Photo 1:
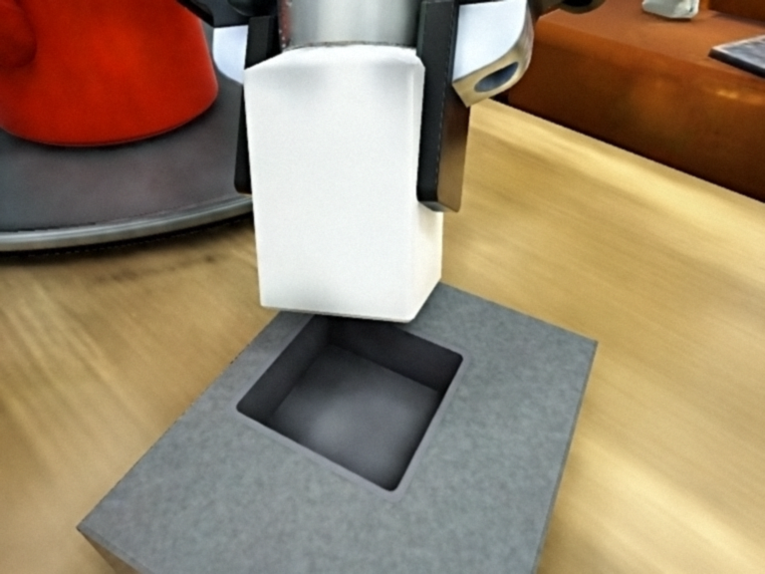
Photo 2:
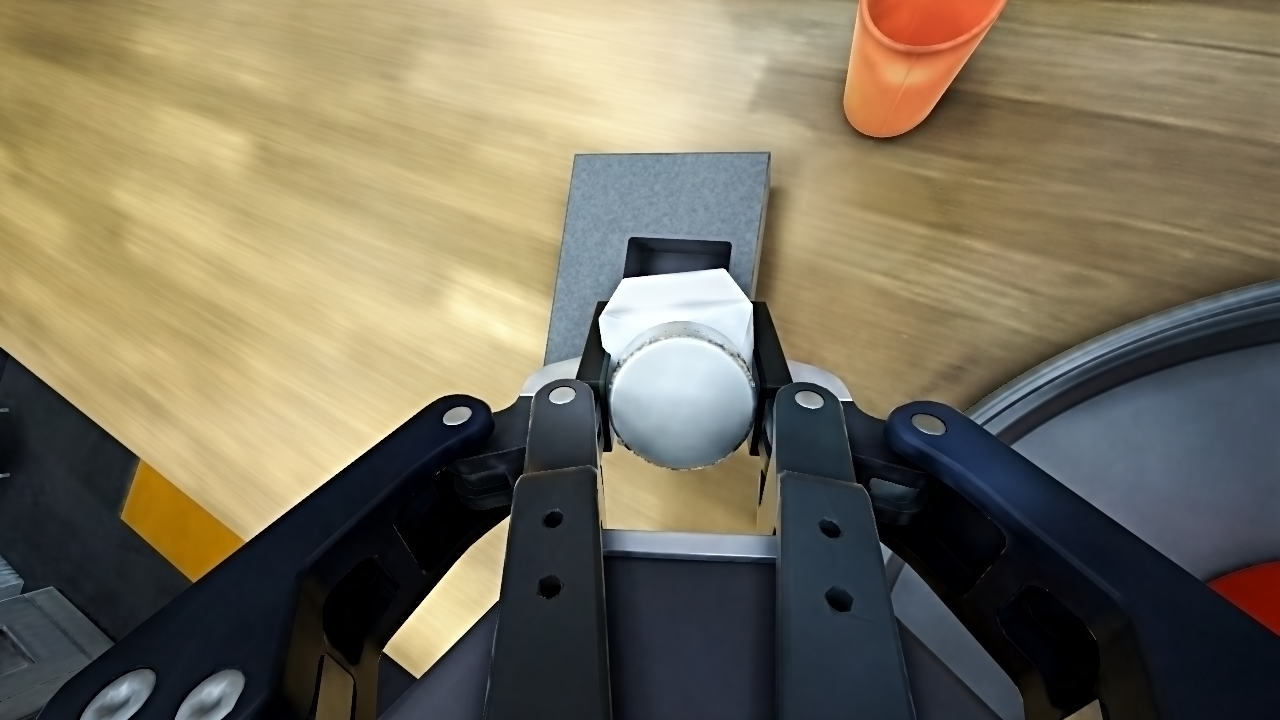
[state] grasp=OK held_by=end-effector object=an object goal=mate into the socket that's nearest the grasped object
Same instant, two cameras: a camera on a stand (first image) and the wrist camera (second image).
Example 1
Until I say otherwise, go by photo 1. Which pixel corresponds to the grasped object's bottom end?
(358, 293)

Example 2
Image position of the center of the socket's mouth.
(355, 380)

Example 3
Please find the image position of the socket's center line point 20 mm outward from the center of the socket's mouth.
(357, 324)

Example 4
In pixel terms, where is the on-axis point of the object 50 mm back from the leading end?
(354, 69)

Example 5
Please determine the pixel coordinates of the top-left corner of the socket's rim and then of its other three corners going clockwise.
(328, 298), (465, 356), (394, 494), (232, 408)

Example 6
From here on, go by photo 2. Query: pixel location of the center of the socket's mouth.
(671, 291)

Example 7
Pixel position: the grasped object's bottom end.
(677, 323)

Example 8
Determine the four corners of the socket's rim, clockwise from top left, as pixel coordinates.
(628, 236), (732, 241), (717, 350), (614, 338)

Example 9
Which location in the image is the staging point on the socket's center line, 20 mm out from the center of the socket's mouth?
(658, 278)

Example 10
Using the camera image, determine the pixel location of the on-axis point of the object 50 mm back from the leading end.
(680, 381)

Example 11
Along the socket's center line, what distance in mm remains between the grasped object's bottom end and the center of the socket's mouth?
14.3 mm

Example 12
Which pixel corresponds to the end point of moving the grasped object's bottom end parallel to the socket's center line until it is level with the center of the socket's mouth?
(685, 328)

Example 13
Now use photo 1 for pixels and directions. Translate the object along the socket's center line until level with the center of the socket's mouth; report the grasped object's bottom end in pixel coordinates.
(357, 332)

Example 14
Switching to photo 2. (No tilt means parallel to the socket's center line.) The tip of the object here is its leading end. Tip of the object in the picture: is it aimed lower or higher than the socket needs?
higher

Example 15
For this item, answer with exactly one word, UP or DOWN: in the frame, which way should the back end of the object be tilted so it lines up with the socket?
UP

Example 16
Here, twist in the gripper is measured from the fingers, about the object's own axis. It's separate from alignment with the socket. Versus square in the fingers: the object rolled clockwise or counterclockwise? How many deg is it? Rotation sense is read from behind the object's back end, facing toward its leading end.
counterclockwise, 6°

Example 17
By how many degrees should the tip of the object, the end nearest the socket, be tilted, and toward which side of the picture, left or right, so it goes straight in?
11° to the right

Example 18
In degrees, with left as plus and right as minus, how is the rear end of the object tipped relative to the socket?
-11°

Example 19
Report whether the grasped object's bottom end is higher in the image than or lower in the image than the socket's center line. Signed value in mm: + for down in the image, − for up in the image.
14.5

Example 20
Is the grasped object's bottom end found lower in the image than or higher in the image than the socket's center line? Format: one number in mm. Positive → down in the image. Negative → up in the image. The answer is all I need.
14.5

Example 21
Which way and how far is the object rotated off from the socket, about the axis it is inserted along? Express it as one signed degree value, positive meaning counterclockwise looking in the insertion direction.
+11°
